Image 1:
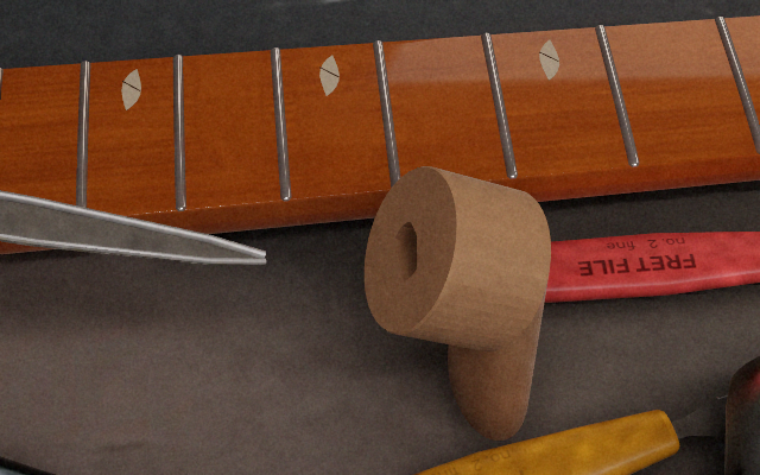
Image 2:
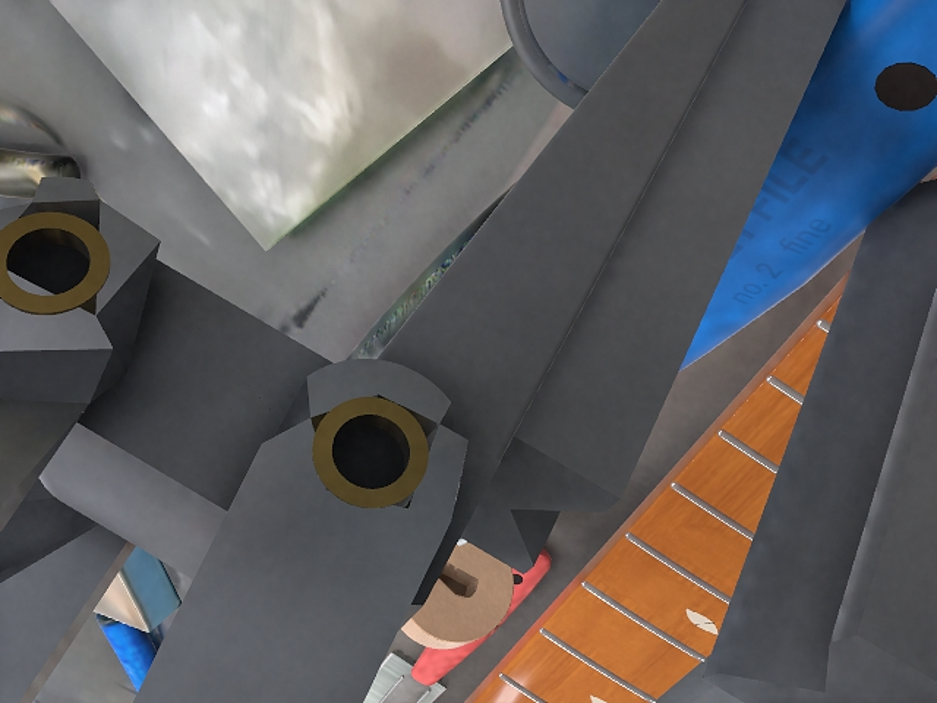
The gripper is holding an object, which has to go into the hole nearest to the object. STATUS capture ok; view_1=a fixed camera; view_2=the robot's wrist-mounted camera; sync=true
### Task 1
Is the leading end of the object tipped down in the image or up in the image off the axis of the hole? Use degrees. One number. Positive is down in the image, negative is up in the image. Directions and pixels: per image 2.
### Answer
3
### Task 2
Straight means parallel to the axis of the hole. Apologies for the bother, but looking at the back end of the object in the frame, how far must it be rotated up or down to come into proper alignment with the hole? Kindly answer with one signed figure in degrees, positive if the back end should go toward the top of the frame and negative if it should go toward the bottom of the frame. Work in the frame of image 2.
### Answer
-3°
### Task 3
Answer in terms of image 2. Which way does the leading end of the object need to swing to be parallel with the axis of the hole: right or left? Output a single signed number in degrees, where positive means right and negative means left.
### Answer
1
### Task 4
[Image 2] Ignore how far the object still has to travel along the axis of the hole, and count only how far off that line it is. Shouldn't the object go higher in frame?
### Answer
No
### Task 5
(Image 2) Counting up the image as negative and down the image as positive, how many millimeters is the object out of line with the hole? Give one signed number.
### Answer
-5.5 mm
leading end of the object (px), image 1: [265, 257]
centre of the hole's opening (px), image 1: [408, 249]
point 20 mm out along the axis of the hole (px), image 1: [321, 229]
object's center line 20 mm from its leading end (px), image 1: [163, 240]
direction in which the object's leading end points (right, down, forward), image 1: [0.87, 0.16, 0.46]
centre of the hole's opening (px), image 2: [457, 581]
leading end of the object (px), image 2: [457, 541]
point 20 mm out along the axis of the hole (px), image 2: [472, 571]
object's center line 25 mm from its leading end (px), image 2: [480, 517]
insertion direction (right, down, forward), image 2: [-0.21, 0.36, 0.91]
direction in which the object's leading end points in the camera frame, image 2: [-0.23, 0.41, 0.88]
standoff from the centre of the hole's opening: 32.1 mm
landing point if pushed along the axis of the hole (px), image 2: [435, 561]
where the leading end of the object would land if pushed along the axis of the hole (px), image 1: [410, 288]
